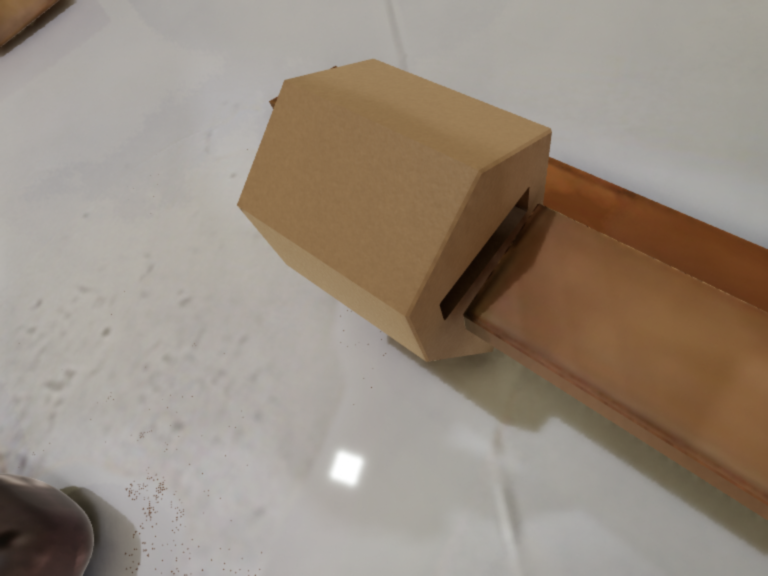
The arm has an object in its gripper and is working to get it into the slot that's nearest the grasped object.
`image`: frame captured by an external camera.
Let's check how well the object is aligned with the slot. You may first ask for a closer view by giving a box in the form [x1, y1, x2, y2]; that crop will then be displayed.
[308, 70, 768, 530]
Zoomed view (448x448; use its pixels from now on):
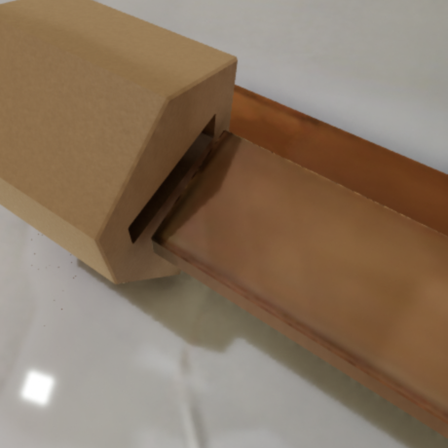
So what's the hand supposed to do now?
Shift the object 0.6 mm toward the top of the picture and 6.6 mm toward the viewer. Then slide it straight in.
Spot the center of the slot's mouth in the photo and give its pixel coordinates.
(174, 179)
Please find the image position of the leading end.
(186, 188)
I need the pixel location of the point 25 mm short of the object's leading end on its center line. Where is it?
(282, 241)
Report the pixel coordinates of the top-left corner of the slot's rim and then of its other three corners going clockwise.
(215, 112), (213, 137), (132, 245), (127, 228)
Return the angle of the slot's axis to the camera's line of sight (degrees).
73
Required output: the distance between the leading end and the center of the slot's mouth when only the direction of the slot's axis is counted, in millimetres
1.9
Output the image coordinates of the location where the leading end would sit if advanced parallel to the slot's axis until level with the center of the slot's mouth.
(179, 185)
